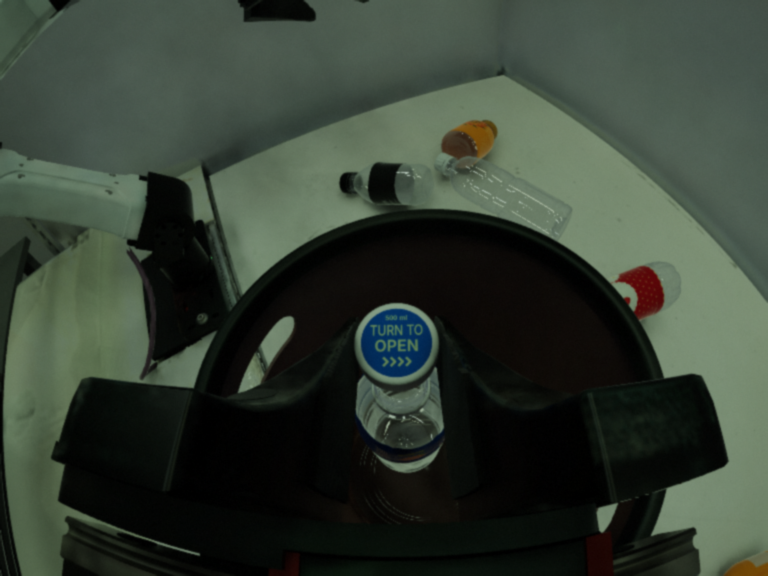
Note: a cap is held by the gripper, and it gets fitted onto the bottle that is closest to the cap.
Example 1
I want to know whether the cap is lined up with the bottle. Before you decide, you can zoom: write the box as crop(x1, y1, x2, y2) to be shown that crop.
crop(320, 300, 460, 440)
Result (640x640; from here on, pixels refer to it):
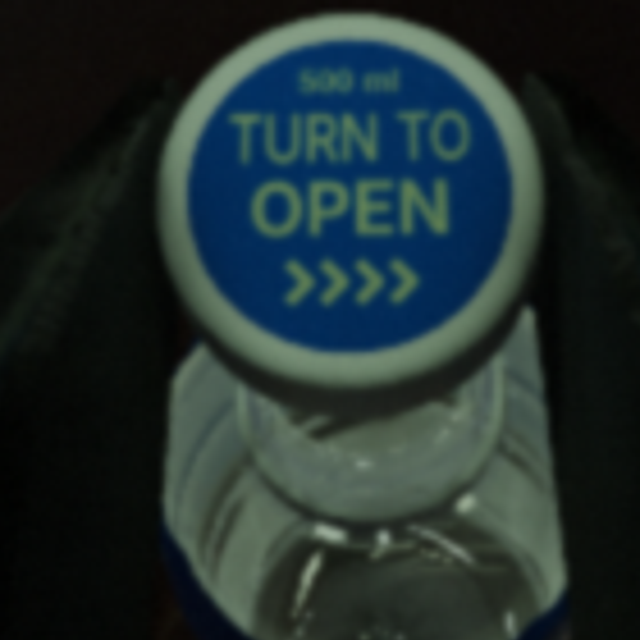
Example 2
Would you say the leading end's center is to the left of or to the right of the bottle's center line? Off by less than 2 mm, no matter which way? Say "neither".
neither
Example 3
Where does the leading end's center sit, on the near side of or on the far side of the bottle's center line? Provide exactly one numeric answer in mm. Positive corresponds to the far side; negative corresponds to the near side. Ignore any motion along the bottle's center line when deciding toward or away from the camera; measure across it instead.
-2.3
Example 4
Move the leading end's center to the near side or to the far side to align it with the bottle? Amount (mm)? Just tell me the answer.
2.3 mm to the far side
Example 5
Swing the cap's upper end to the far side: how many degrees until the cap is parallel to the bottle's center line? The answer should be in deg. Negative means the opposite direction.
10
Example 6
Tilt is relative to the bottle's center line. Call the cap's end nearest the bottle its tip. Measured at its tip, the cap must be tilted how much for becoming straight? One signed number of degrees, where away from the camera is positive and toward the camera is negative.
-10°
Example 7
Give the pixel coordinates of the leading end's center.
(354, 237)
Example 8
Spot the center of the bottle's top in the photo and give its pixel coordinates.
(365, 351)
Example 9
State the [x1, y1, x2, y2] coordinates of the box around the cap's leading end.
[172, 64, 538, 419]
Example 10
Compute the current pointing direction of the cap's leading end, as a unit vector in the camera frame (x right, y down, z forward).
[0.06, 0.39, 0.92]
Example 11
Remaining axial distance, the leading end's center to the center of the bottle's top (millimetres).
35.7 mm
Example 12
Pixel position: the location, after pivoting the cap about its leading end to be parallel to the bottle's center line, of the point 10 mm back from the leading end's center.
(348, 188)
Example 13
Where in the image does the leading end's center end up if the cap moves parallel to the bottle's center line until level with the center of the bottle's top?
(370, 371)
